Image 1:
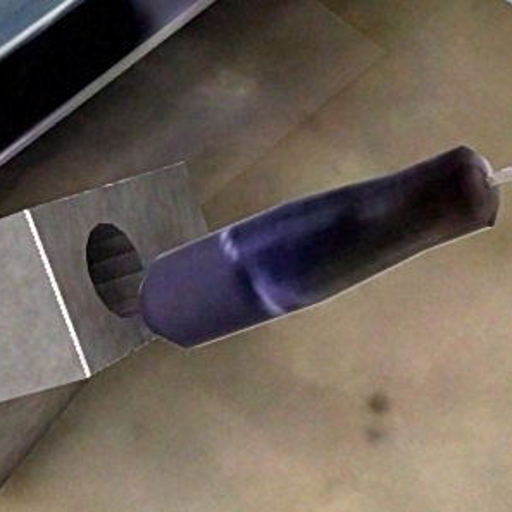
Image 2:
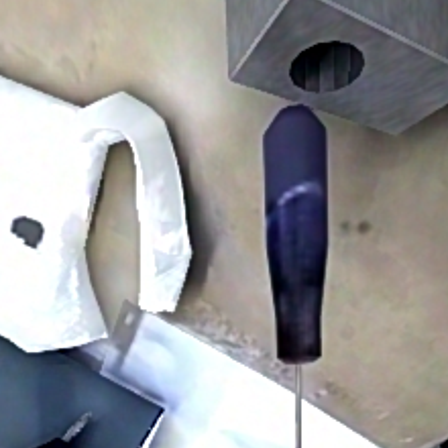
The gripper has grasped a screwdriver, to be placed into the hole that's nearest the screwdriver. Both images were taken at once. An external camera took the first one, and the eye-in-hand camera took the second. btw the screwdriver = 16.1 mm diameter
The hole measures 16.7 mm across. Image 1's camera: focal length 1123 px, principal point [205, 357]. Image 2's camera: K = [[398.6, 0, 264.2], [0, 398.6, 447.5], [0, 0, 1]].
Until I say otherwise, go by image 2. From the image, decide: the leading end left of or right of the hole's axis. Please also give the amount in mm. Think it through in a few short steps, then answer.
Leading end at [294, 118], hole at [326, 69]
Gap along the axis ≈ 6.6 mm
Pushed straight in, it lands at [294, 85]
Its miss has a component of 32.2 px left
Scale that way ≈ 4.43 px/mm
Offset = 32.2 / 4.43 = 7.3 mm
Answer: 7.3 mm left
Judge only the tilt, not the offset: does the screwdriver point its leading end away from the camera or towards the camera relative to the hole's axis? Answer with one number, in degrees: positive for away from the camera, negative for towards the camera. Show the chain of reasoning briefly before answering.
If it were straight, the screwdriver would be seen about 64° from end-on
It's seen about 60° from end-on
Its tail end leans 64 - 60 = 4° towards the camera, so its leading end points away from the camera
Answer: 4
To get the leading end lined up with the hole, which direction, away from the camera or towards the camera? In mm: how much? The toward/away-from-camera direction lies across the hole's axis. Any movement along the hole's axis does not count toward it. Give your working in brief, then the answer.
Image 2: leading end at [294, 118], hole at [326, 69]
Image 1: leading end at [156, 309], hole at [116, 270]
Let g be the gap along the axis, d the offset away from image 2's camera, and s the offset to the right in image 2
s ≈ -7.3 mm
In image 2 it looks 7.8 mm out along the axis: 0.87 g + 0.49 d + 0.02 s = 7.8
In image 1 it looks 8.0 mm across the axis (down is positive): 0.77 d - 0.63 s = 8.0
Solving: g = 6.6 mm, d = 4.4 mm
Answer: 4.4 mm towards
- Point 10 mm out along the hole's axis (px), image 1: [166, 254]
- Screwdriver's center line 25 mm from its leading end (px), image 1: [286, 260]
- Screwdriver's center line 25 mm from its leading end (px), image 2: [296, 230]
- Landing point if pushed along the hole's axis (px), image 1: [123, 319]
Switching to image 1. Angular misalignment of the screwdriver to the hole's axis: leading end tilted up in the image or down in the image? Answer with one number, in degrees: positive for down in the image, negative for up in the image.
3
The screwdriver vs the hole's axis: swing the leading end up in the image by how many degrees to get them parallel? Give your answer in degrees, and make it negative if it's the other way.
3
